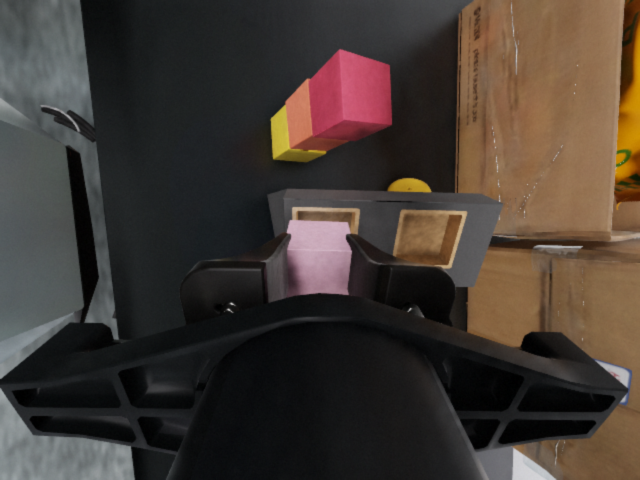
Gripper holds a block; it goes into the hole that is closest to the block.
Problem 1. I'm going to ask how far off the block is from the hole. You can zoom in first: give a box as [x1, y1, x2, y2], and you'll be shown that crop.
[260, 180, 400, 320]
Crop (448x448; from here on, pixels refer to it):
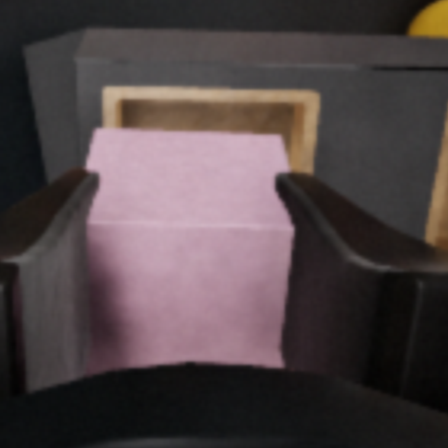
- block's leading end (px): (184, 210)
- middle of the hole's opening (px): (207, 187)
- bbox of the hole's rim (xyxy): [114, 98, 306, 267]
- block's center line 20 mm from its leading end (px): (184, 270)
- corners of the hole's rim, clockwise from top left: (114, 98), (306, 103), (291, 267), (117, 264)
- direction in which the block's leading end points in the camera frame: [-0.01, -0.50, 0.87]
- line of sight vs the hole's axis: 25.1 degrees
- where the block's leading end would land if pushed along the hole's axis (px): (184, 180)

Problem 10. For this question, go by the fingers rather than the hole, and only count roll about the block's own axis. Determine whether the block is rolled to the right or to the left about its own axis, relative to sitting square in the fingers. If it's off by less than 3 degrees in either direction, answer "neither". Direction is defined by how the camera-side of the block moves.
neither

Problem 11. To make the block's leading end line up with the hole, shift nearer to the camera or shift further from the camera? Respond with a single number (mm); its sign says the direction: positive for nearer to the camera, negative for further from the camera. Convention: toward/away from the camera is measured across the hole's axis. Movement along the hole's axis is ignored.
-1.6

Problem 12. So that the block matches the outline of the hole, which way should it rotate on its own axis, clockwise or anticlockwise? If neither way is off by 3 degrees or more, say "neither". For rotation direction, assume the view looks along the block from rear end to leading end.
neither

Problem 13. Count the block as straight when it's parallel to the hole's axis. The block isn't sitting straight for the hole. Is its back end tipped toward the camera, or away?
Away

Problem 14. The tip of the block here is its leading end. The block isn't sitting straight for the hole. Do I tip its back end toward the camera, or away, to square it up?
Toward
